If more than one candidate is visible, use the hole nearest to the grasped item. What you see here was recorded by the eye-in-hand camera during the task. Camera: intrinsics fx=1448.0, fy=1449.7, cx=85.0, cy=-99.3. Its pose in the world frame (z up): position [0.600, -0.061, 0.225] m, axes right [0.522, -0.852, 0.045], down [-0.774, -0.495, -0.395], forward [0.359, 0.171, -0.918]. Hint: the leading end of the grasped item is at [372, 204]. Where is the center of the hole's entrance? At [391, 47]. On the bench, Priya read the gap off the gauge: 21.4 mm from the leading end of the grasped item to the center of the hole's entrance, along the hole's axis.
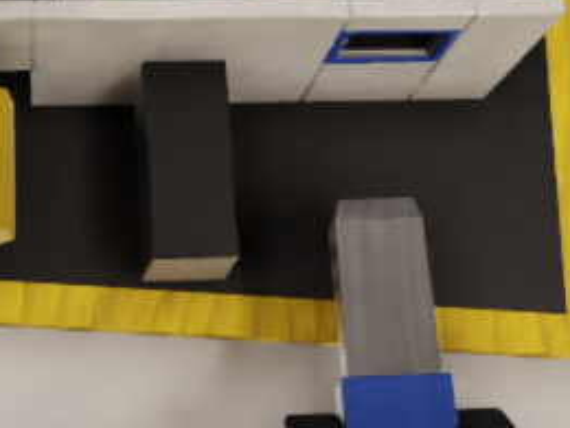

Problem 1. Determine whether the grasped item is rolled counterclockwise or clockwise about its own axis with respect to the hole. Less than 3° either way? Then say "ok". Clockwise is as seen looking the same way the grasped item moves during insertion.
Counterclockwise
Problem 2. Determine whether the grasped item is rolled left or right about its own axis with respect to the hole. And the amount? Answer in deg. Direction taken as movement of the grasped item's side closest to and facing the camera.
Left, 8°
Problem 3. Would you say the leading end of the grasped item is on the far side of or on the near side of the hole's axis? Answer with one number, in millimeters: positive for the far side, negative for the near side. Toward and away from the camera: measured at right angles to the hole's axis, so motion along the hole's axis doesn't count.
2.3
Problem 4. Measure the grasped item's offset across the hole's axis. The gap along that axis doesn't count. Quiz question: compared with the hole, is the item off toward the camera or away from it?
Away from it
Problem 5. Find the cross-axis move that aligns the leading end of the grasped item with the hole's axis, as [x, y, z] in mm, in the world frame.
[2.5, -3.6, 3.5]
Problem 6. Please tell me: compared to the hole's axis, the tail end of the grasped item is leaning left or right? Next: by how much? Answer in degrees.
0°
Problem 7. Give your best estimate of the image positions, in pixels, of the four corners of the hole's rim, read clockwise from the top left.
[351, 35], [448, 34], [428, 59], [336, 60]
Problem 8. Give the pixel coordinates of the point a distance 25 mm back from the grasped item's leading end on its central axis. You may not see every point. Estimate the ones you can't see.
[392, 396]
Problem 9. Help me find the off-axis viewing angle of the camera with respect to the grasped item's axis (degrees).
78°
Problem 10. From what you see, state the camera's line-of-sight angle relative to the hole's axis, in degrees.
71°
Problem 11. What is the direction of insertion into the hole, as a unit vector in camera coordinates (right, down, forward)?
[-0.03, -0.90, 0.43]
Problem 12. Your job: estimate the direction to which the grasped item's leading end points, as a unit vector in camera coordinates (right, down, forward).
[-0.02, -0.91, 0.42]
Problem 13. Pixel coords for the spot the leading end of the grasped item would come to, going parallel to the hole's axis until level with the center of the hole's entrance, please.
[355, 56]
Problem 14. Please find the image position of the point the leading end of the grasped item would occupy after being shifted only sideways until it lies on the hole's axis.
[410, 197]
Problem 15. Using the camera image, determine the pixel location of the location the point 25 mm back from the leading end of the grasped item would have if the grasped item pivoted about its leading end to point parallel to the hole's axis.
[394, 395]
